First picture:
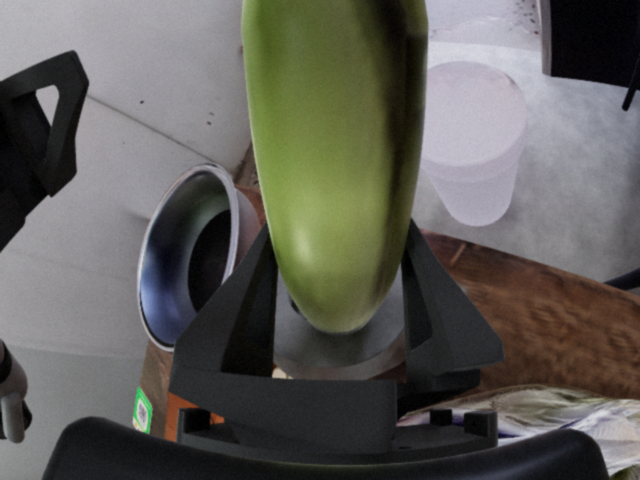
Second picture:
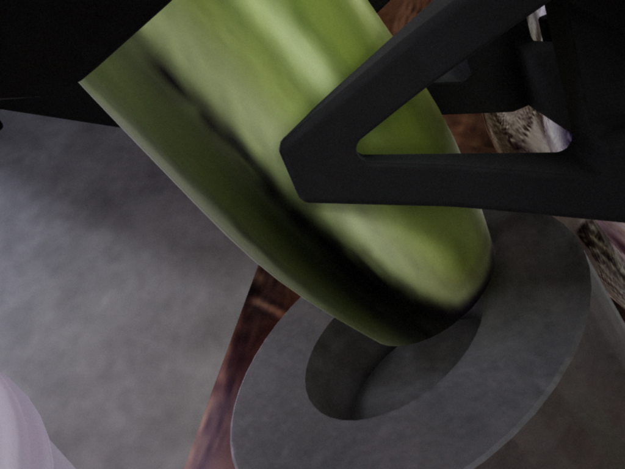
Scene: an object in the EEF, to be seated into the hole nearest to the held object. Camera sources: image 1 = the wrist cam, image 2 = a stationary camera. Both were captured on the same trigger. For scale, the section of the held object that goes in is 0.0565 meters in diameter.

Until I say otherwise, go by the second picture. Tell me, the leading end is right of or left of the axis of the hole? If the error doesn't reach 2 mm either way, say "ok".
Right
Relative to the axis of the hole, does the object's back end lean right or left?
Left
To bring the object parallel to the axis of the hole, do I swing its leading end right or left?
Left
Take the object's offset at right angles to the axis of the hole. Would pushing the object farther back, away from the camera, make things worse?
Yes
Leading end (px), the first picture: (338, 305)
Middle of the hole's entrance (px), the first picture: (329, 286)
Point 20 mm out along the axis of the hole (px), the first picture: (329, 268)
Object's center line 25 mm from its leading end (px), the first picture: (338, 281)
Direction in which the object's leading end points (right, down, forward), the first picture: [0.05, 0.73, 0.68]
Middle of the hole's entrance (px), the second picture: (389, 335)
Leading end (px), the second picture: (428, 287)
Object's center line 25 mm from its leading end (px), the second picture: (379, 227)
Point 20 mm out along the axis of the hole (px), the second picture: (352, 286)
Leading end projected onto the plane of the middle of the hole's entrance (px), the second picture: (433, 294)
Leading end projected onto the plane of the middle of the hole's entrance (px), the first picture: (338, 307)
